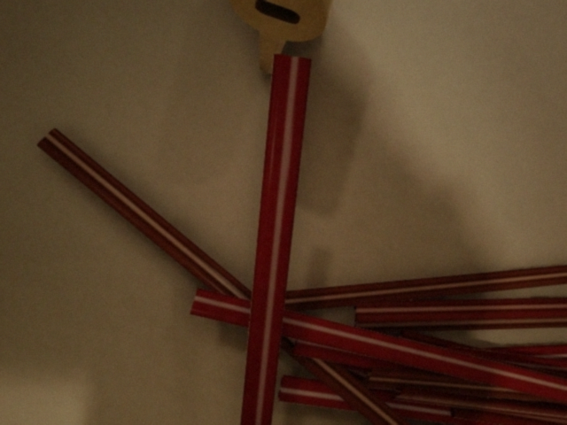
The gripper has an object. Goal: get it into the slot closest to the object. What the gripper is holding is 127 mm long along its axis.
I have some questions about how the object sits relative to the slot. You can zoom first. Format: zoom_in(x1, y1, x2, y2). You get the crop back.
zoom_in(160, 0, 440, 280)
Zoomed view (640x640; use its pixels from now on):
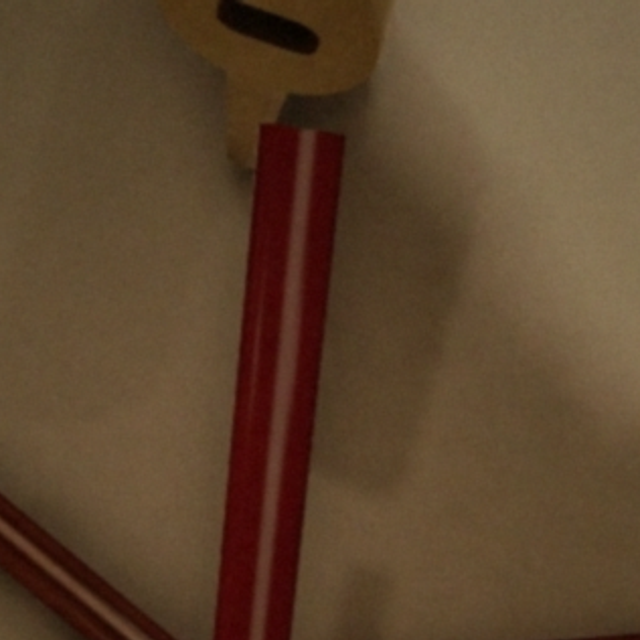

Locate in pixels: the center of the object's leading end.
[302, 132]

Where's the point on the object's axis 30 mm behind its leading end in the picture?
[260, 552]

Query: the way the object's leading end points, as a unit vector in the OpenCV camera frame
[0.10, -0.98, -0.17]

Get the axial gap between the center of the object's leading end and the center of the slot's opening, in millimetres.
10 mm

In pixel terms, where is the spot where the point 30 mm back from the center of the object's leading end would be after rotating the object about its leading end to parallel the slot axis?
[190, 552]

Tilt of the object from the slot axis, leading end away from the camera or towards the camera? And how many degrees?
Towards, 7 degrees

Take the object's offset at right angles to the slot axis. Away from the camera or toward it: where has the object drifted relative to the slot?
Toward it

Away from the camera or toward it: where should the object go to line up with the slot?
Away from it

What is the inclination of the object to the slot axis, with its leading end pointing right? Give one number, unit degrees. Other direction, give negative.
-10

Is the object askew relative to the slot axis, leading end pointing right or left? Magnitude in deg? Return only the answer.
Left, 10 degrees
